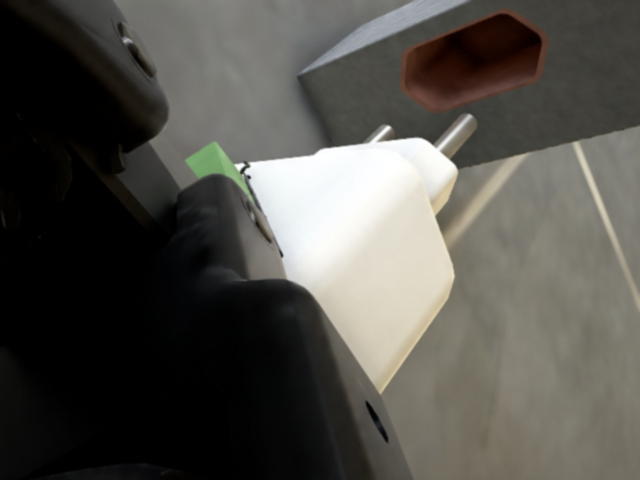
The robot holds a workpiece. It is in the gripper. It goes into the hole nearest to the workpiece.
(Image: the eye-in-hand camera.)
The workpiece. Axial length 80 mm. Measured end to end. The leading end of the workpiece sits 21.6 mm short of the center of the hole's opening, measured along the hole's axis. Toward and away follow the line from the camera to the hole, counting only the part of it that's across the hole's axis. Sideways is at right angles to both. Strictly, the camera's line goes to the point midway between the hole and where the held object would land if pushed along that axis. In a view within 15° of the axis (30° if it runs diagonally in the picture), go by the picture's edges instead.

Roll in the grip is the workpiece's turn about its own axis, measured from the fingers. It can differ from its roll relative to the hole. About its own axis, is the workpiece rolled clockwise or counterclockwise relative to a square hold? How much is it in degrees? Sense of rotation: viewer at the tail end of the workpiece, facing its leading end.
clockwise, 8°
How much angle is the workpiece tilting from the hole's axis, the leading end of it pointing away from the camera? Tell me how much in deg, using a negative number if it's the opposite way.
0
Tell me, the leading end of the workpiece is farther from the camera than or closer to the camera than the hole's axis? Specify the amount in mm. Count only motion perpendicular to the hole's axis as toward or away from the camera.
farther, 2.2 mm
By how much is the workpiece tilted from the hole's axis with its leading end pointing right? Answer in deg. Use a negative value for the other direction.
+1
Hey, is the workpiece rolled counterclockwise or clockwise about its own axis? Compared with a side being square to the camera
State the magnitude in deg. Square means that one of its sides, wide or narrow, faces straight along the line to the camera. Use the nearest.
clockwise, 32°
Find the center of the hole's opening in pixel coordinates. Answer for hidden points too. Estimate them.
(468, 64)
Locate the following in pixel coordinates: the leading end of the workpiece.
(425, 128)
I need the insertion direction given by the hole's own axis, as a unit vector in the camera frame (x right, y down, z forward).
[0.53, -0.57, 0.63]
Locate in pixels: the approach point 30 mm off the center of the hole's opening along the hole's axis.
(401, 133)
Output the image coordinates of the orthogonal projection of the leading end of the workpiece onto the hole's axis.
(422, 112)
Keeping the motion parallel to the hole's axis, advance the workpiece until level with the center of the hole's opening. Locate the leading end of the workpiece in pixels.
(470, 79)
